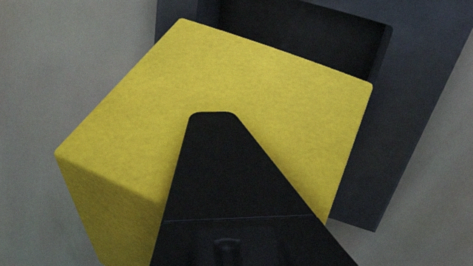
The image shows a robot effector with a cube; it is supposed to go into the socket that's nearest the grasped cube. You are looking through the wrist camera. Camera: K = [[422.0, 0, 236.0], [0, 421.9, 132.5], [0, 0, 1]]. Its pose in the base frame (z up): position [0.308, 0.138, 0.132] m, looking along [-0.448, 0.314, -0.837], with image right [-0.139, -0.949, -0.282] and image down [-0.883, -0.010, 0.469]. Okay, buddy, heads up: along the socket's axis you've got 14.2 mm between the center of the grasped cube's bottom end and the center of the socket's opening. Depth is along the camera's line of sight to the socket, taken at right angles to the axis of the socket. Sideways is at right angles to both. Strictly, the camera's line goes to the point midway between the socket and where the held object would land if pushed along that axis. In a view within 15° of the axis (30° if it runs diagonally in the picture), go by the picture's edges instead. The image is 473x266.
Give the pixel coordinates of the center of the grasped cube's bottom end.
(260, 118)
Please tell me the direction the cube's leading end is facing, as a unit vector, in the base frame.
[0.27, -0.18, -0.95]
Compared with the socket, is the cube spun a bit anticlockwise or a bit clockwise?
clockwise
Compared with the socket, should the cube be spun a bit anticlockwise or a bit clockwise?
anticlockwise
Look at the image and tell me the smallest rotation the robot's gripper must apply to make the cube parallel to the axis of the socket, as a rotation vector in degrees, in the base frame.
[10, 16, 0]
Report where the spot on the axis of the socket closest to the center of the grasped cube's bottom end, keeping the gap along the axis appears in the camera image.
(264, 107)
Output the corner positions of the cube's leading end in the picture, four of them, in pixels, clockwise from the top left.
(179, 13), (378, 81), (323, 199), (182, 142)
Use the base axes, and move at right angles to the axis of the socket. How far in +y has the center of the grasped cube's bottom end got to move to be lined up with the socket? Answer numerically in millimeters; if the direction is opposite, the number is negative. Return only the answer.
-2.1
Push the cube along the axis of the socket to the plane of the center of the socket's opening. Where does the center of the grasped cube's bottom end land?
(269, 101)
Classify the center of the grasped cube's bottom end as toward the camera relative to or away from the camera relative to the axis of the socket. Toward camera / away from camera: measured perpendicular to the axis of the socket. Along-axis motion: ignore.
Away
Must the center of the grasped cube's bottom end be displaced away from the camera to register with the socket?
No
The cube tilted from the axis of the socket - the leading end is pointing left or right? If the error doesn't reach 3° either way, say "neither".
neither
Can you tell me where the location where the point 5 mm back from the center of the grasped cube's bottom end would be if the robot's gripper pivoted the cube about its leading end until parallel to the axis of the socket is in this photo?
(256, 124)
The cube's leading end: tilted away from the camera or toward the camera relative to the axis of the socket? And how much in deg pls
Toward, 19.0°
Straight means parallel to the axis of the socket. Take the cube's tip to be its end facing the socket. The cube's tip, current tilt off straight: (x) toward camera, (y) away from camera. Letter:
x
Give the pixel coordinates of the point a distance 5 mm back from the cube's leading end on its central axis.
(254, 128)
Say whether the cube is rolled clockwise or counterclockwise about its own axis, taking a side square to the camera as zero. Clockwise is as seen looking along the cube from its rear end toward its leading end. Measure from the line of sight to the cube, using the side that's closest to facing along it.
Counterclockwise
